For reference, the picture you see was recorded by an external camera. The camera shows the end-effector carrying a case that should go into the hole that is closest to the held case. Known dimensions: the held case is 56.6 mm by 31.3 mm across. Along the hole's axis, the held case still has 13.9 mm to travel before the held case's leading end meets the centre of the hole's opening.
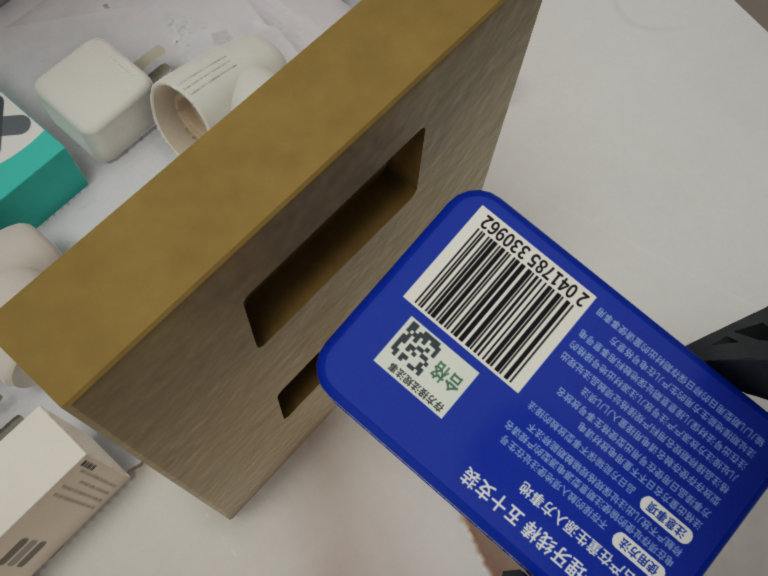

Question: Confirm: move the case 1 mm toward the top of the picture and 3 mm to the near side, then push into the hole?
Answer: Not yet. Swing the case's tail end 5° to the near side, pivoting on its leading end. Twist it 10° clockwise, as seen from its tail end. Then make that move, and slide it straight in.
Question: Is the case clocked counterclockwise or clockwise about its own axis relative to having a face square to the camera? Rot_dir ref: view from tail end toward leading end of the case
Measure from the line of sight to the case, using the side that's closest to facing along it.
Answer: clockwise
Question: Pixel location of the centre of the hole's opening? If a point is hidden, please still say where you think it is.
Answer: (340, 240)
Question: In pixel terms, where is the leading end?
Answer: (386, 282)
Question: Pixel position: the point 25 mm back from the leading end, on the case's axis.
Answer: (471, 353)
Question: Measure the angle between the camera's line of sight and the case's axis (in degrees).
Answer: 83
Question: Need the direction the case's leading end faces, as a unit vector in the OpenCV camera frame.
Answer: [-0.76, -0.64, 0.13]
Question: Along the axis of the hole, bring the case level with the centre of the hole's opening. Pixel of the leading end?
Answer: (341, 245)
